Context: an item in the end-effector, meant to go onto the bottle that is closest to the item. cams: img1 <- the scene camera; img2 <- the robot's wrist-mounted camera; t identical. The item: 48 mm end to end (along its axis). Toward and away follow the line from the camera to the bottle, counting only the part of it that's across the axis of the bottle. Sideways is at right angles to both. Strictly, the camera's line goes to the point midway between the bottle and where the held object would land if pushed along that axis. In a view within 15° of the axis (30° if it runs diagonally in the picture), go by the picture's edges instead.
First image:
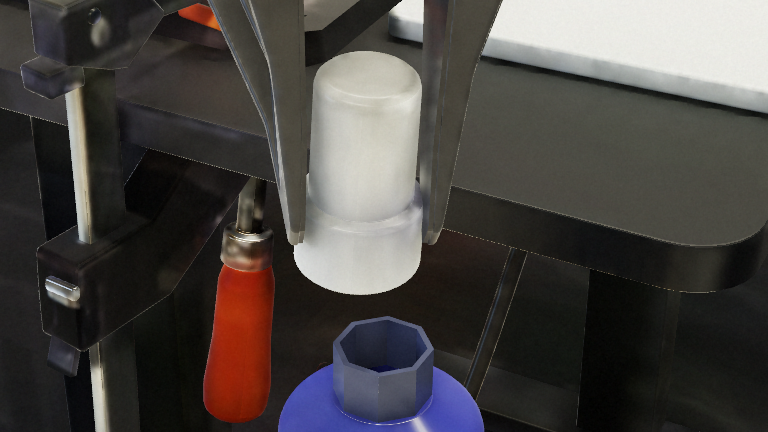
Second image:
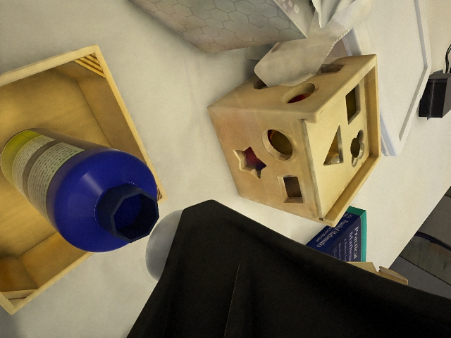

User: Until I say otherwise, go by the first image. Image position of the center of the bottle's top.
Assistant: (383, 345)
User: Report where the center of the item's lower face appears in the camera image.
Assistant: (357, 255)
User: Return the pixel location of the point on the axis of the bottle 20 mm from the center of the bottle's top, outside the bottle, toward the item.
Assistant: (384, 275)
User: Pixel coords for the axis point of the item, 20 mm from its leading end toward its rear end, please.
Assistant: (360, 183)
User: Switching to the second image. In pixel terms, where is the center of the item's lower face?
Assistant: (177, 246)
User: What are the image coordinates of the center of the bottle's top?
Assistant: (136, 216)
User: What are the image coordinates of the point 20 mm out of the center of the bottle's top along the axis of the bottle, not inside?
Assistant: (162, 231)
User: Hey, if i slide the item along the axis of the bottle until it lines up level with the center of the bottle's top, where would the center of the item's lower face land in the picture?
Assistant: (144, 225)
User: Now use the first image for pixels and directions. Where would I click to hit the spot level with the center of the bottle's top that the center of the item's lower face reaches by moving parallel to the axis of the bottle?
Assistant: (356, 344)
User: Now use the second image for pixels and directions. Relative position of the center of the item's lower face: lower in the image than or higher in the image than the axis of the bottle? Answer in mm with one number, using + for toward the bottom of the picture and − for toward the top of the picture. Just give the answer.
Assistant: 1.7
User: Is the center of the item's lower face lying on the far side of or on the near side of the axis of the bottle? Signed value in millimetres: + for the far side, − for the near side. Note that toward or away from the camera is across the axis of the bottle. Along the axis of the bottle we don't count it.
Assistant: 6.1
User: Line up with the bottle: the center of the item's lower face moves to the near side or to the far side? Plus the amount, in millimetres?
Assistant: Near side, 6.1 mm
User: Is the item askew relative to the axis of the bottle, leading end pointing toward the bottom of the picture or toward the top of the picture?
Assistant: Down
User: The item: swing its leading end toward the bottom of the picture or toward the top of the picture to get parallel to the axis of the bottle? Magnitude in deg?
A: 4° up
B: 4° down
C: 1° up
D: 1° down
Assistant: A
